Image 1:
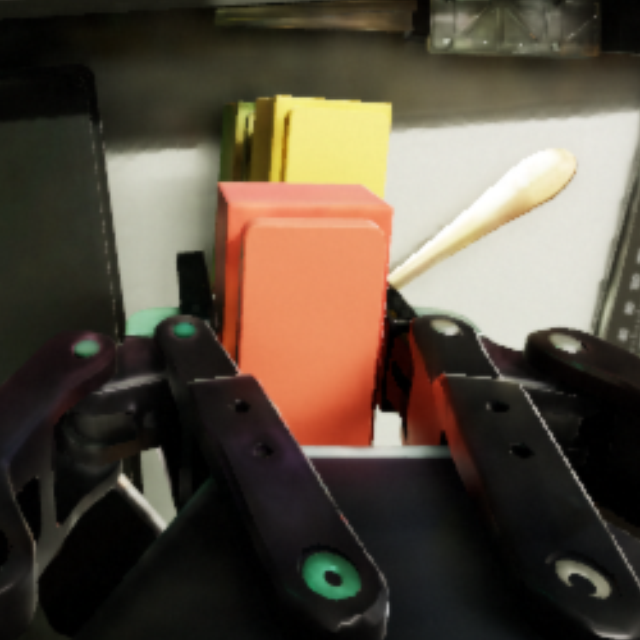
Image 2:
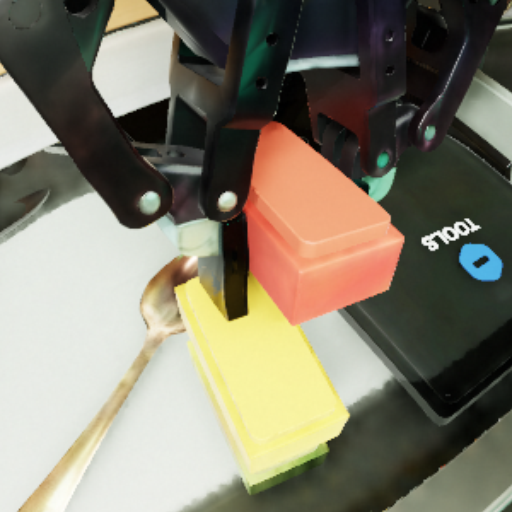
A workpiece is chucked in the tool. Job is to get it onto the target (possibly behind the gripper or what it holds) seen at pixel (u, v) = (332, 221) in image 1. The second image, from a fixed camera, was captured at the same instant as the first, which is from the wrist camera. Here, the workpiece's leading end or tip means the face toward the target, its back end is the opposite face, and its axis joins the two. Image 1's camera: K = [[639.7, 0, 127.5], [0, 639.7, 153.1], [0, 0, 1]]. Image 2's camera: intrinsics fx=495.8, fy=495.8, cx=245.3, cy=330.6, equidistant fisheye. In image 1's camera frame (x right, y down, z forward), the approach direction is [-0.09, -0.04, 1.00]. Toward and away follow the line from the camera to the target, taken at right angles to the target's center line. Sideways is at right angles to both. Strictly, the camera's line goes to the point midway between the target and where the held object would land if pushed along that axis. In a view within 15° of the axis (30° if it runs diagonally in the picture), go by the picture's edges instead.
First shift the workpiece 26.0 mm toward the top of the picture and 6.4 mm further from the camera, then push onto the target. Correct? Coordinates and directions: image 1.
Not yet. Swing the workpiece's back end 11° toward the top of the picture, pivoting on its leading end. Roll it 4° clockwise, as seen from its back end. Then make that move, and push it straight on.

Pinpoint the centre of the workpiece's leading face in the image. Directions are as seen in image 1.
x=282, y=315

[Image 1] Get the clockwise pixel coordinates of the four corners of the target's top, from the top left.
x=290, y=104, x=392, y=112, x=374, y=335, x=272, y=331

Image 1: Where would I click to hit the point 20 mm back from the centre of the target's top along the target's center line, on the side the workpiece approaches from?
x=368, y=235

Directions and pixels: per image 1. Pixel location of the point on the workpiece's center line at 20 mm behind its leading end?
x=302, y=359

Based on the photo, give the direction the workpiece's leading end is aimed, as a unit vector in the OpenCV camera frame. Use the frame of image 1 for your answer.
[0.04, -0.19, 0.98]

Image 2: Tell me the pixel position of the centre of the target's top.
x=256, y=339

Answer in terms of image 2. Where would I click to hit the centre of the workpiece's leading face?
x=282, y=237

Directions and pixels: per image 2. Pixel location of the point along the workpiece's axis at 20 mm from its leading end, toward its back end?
x=289, y=181

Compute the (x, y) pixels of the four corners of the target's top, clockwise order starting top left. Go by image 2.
x=180, y=281, x=258, y=254, x=342, y=406, x=254, y=444

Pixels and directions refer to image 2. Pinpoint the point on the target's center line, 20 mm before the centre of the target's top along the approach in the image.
x=257, y=303

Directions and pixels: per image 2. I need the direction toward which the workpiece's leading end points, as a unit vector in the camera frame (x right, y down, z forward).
[-0.04, 0.65, 0.76]

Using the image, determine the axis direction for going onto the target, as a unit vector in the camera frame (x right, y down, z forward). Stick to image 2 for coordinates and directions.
[0.01, 0.49, 0.87]

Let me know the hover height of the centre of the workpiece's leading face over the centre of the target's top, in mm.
16.8 mm

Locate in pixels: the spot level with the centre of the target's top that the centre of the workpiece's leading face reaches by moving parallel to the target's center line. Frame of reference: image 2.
x=280, y=270

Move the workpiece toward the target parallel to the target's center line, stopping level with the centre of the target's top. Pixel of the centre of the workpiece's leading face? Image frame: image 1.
x=260, y=296
